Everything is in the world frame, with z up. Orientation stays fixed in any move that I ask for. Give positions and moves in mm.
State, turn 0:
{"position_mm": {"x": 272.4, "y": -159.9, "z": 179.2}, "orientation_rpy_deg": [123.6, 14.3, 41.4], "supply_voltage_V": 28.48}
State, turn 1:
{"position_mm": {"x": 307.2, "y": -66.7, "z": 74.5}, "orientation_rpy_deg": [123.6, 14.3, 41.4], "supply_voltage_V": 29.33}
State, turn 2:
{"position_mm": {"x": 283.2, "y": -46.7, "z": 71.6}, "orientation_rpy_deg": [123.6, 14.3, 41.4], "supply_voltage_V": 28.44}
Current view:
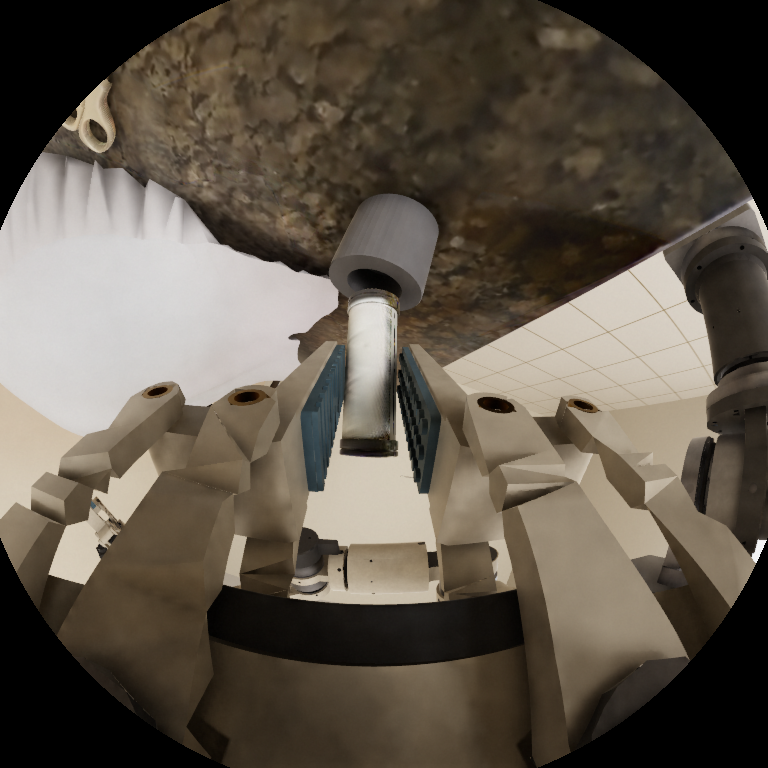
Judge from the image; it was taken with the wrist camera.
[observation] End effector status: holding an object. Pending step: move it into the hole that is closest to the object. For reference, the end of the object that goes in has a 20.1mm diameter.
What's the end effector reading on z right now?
71.6

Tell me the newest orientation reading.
[123.6, 14.3, 41.4]

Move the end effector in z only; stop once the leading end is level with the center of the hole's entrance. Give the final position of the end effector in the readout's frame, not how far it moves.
{"x": 283.2, "y": -46.7, "z": 64.5}
